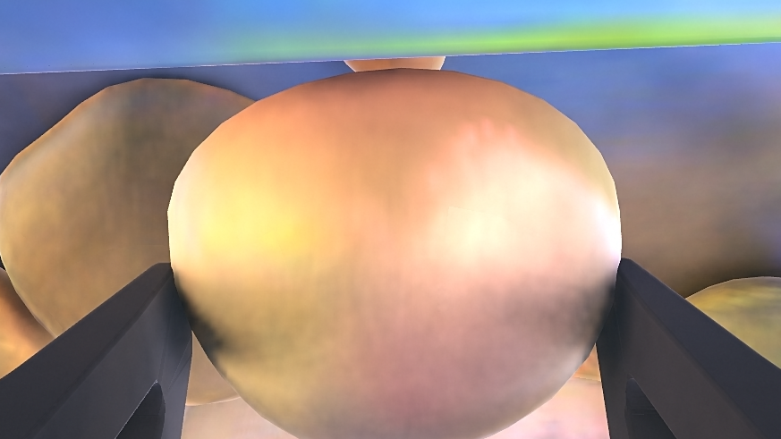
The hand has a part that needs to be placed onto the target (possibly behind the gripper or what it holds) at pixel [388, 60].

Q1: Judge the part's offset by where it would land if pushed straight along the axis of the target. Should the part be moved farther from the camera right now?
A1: Yes
